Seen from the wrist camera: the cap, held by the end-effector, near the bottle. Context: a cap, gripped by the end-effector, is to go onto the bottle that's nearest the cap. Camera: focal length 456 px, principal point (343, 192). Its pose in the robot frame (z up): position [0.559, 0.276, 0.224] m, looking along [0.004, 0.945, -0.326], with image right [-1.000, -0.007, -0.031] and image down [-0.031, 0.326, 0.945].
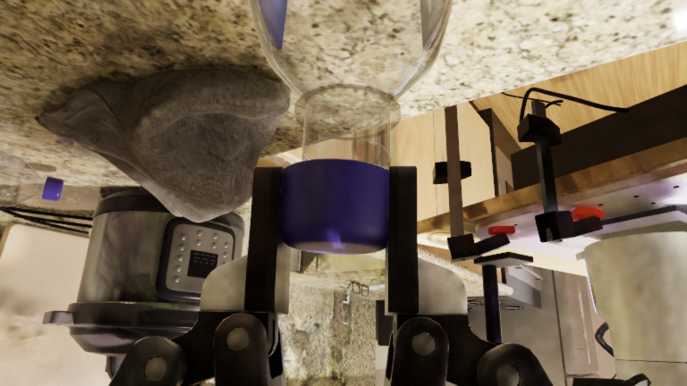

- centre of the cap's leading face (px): (338, 176)
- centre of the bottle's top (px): (345, 159)
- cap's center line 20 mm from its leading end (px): (335, 248)
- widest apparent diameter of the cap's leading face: 114 px
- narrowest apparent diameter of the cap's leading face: 33 px
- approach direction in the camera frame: [0.03, -0.94, 0.33]
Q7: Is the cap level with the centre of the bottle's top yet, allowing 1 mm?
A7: no
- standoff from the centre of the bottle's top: 6.3 mm
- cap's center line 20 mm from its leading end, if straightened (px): (335, 247)
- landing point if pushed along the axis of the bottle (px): (339, 155)
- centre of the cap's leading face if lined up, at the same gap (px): (345, 179)
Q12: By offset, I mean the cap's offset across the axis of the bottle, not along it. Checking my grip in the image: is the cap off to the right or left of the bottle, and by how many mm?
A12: Left, 1.9 mm
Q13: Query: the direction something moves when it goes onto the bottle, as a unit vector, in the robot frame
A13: [0.00, 0.00, -1.00]
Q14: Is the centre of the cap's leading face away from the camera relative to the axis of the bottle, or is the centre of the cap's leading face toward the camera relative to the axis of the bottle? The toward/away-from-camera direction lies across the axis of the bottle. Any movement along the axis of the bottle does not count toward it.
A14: toward
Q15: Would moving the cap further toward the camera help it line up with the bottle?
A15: No
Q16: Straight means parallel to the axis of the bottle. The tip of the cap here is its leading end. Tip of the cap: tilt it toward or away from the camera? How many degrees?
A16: Away, 4°
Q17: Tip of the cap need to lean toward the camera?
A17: No
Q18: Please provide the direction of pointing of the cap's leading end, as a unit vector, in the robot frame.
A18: [-0.01, -0.07, -1.00]
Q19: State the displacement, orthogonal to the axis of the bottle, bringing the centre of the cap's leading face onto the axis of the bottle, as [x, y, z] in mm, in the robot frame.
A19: [-1.9, 2.5, 0.0]
